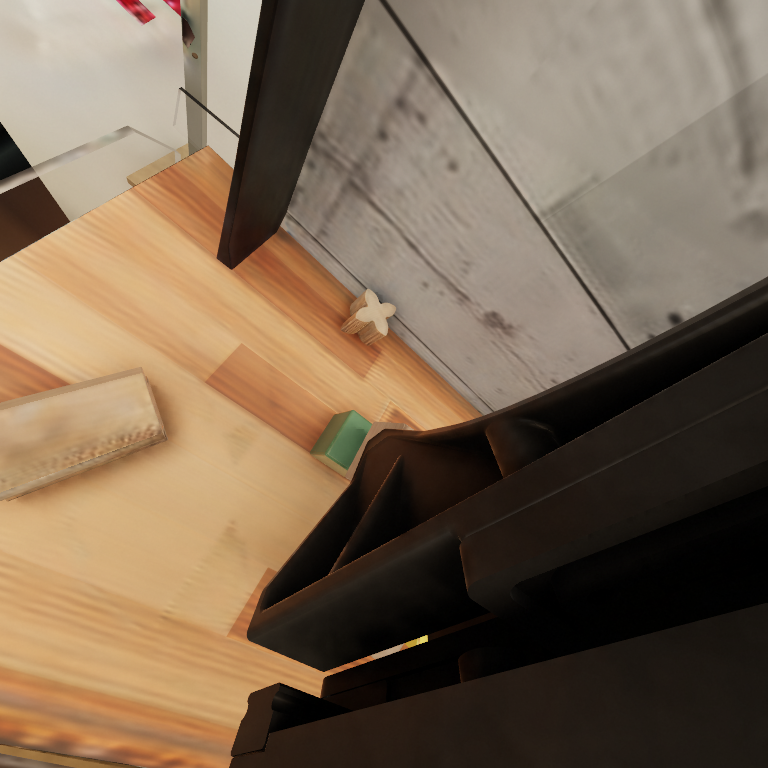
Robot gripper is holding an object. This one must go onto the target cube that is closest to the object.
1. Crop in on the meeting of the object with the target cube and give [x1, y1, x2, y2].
[280, 390, 440, 550]
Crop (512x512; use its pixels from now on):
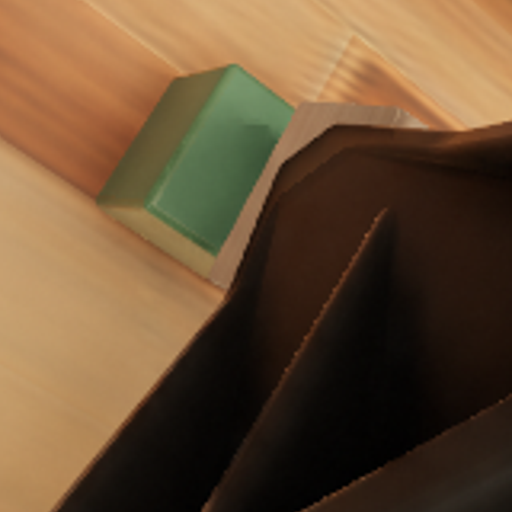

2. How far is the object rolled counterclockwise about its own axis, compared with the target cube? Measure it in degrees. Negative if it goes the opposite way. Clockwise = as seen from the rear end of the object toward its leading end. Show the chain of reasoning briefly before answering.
Across its leading end, its midline runs from [285, 321] to [371, 146]
Matched to the target cube, that would run from [279, 317] to [377, 149]
So it's rolled about 4° counterclockwise
=> +4

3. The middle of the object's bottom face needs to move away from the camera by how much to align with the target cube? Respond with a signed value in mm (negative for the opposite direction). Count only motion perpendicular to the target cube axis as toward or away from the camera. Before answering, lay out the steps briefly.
Leading end at [330, 230], target cube at [254, 175]
Gap along the axis ≈ 21.1 mm
Pushed straight on, it lands at [267, 224]
Its miss has a component of 17.2 px away from the camera
Scale that way ≈ 5.17 px/mm
Offset = 17.2 / 5.17 = 3.3 mm
=> -3.3

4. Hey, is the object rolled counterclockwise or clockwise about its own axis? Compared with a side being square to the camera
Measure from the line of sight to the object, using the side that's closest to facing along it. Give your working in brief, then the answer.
Across its leading end, its midline runs from [285, 321] to [371, 146]
Square to the camera, that would run from [299, 326] to [358, 139]
So it's rolled about 10° clockwise
=> clockwise

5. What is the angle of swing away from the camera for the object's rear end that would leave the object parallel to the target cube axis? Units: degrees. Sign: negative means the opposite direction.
+3

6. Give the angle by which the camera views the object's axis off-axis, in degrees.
29°

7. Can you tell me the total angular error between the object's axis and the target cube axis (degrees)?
6°
